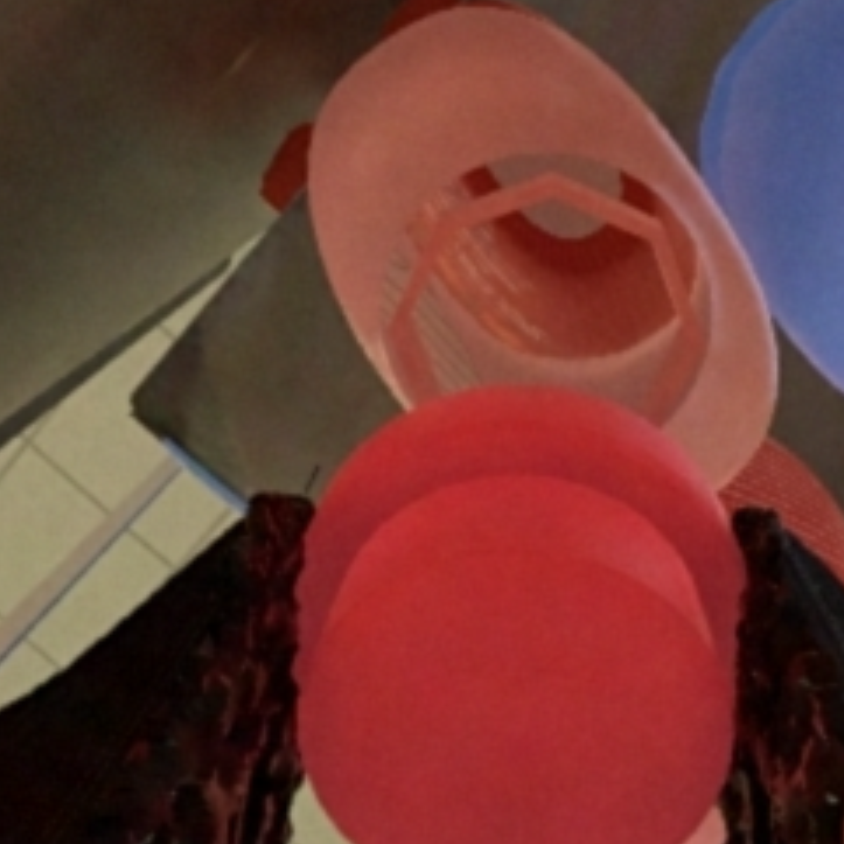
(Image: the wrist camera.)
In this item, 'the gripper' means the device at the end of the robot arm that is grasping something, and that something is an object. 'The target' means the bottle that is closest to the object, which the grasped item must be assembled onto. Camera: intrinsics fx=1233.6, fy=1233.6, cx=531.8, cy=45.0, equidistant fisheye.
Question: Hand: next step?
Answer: Swing the object's back end 4° away from the viewer, pivoting on its leading end. Shift the object 1.9 mm to the right and 16.7 mm toward the viewer. Then push it straight on.
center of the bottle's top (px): [545, 337]
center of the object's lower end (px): [520, 592]
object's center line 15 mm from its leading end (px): [517, 669]
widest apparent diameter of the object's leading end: 434 px
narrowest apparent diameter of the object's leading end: 388 px
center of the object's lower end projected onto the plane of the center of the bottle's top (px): [524, 496]
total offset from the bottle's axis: 16.8 mm
